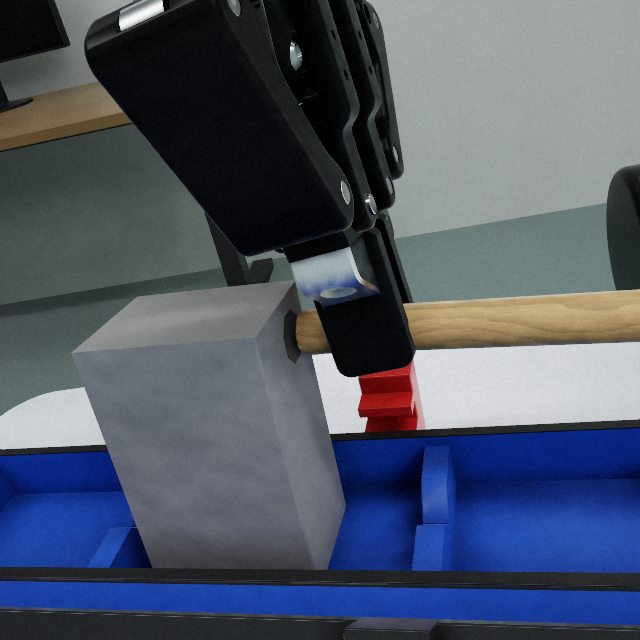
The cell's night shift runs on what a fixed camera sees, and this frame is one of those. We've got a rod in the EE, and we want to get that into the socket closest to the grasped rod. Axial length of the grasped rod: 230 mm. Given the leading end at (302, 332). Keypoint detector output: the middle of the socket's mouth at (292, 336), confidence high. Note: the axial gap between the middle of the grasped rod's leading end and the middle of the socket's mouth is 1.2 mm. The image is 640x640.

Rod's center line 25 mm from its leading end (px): (386, 328)
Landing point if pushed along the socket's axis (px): (298, 332)
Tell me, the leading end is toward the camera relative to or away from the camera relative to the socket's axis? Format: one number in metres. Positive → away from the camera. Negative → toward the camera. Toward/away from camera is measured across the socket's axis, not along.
0.0050
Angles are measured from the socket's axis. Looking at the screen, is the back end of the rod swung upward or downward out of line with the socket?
downward
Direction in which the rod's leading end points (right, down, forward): [-0.94, 0.05, 0.33]
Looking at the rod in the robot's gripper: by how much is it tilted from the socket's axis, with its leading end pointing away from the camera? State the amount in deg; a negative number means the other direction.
2.6
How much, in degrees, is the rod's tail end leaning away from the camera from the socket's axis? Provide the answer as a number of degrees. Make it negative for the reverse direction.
-2.6
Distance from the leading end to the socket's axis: 0.0051 m
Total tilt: 3.2°
